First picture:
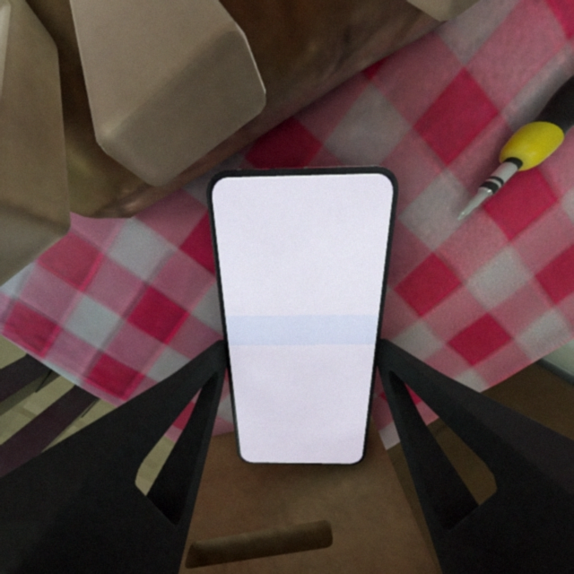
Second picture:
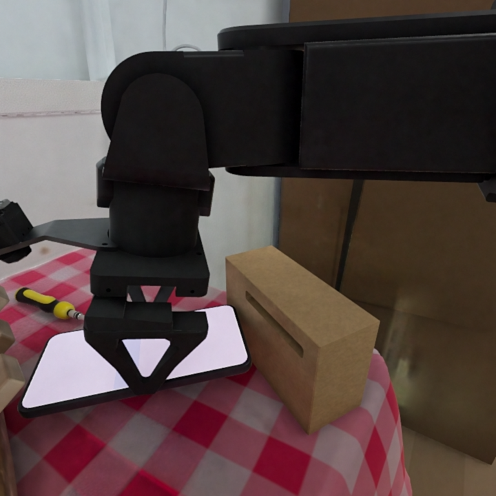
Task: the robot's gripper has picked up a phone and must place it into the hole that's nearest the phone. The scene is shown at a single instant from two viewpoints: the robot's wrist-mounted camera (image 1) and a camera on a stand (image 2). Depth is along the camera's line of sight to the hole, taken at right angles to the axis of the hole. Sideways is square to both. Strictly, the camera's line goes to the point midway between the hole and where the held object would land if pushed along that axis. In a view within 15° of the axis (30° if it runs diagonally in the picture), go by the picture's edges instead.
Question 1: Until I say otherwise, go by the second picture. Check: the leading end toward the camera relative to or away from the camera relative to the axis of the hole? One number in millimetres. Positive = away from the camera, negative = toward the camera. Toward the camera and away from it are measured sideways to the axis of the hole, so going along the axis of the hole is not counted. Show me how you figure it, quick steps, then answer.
The second picture: leading end at [243, 333], hole at [270, 320]
The first picture: leading end at [300, 459], hole at [256, 544]
Let g be the gap along the axis, d the offset away from the second picture's camera, and s the offset downward in the second picture
s ≈ 2.1 mm
In the second picture it looks 25.8 mm out along the axis: 0.9 g + 0.44 d = 25.8
In the first picture it looks 41.1 mm across the axis (right is positive): 1.0 d + 0.06 s = 41.1
Solving: g = 8.6 mm, d = 41.0 mm
Final answer: 41.0

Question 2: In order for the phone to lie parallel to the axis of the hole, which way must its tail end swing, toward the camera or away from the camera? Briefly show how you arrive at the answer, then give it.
If it were straight, the phone would be seen about 69° from end-on
It's seen about 83° from end-on
Its tail end leans 83 - 69 = 14° away from the camera, so its leading end points toward the camera
Final answer: Toward
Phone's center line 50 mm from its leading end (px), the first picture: [300, 395]
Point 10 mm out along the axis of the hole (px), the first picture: [250, 534]
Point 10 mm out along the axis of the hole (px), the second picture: [259, 324]
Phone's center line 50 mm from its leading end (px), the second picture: [184, 344]
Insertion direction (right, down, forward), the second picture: [0.87, -0.21, 0.44]
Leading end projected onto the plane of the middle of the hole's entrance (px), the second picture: [252, 329]
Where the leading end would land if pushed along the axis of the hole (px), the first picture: [304, 467]

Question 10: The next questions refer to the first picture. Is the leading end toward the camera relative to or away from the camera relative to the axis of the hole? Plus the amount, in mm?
Away, 9.4 mm
